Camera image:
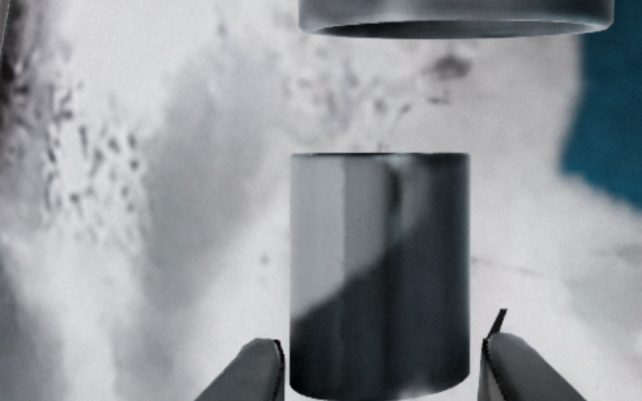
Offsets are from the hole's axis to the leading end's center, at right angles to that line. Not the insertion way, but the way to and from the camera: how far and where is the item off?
12.1 mm too far from the camera

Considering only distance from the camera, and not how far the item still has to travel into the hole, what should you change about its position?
Move it closer to the camera

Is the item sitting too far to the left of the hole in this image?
Yes

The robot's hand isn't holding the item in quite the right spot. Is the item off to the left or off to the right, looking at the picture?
It's off to the left.

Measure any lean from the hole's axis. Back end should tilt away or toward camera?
away
